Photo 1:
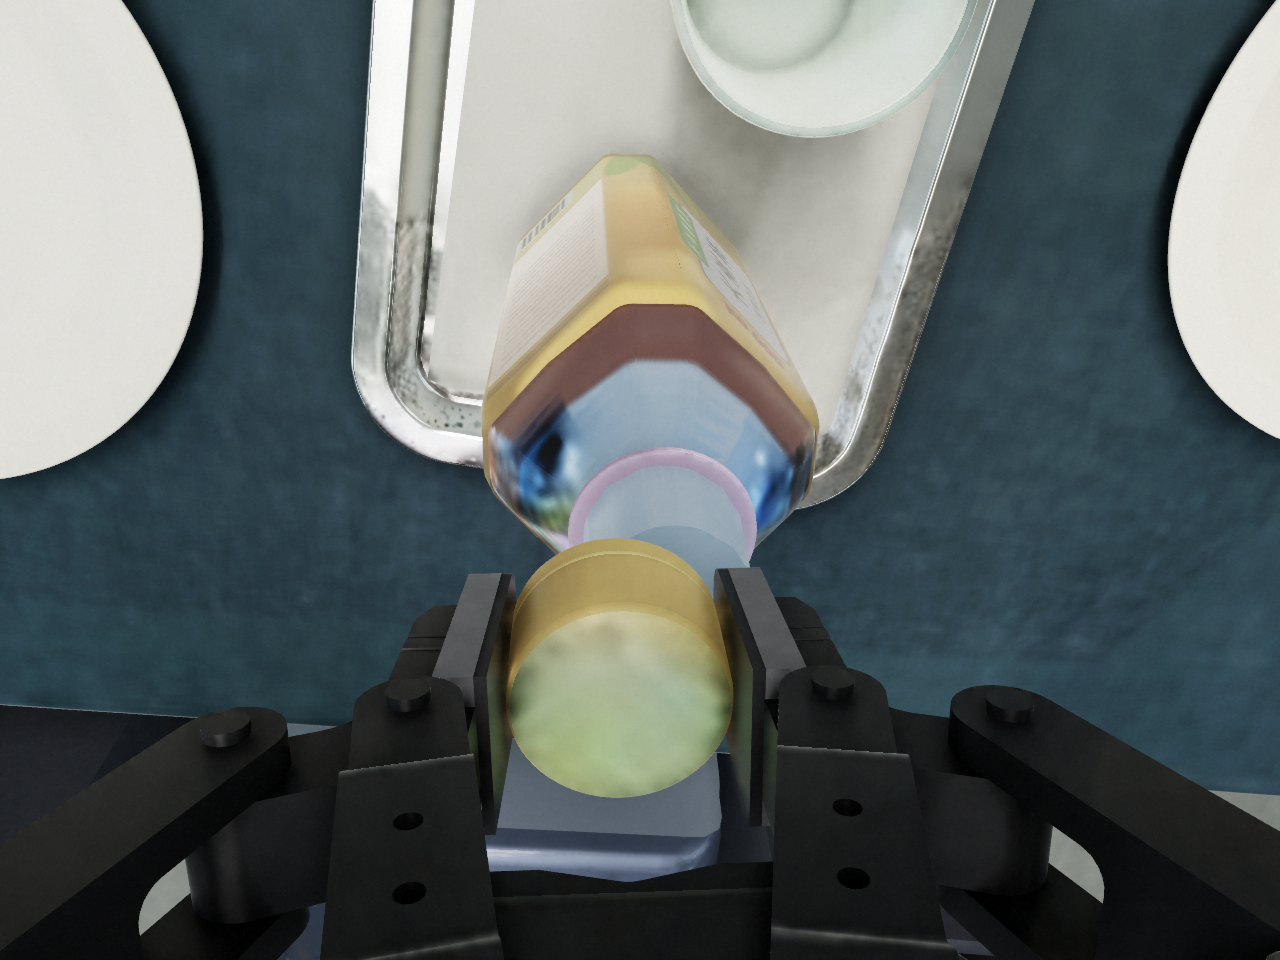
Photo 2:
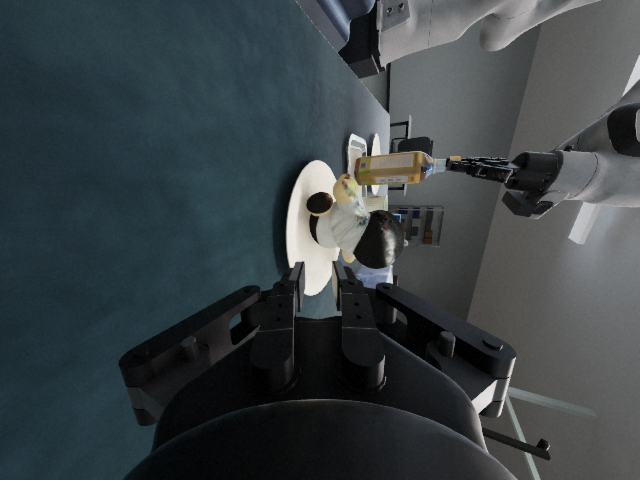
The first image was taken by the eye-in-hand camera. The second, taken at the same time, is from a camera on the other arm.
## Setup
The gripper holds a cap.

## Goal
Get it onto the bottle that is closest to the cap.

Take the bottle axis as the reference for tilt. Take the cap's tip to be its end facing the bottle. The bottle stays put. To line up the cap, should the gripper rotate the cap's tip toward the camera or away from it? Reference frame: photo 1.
Rotate the tip 5° toward the camera.
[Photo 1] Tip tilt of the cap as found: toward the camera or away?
As found, the tip is tilted 5° away from the camera.
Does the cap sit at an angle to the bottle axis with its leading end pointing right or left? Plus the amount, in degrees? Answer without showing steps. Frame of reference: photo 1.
left, 1°
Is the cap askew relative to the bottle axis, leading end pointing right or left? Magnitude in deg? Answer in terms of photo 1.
left, 1°
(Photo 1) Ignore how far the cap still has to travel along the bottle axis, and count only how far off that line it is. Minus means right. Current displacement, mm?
9.3 mm
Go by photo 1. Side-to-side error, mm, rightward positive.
-9.3 mm
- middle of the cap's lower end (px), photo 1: [615, 630]
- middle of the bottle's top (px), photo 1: [671, 597]
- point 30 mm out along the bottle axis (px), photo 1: [685, 721]
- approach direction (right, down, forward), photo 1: [-0.04, -0.46, 0.89]
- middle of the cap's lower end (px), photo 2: [448, 164]
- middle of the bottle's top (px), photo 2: [444, 165]
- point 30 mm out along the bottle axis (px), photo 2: [460, 164]
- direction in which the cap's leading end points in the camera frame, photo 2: [-0.91, -0.16, 0.37]
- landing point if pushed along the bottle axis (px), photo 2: [444, 164]
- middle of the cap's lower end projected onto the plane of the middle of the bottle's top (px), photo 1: [614, 602]
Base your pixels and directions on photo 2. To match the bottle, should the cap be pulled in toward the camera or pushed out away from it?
Pulled in
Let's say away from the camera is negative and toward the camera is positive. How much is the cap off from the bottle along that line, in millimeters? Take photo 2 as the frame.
-9.0 mm
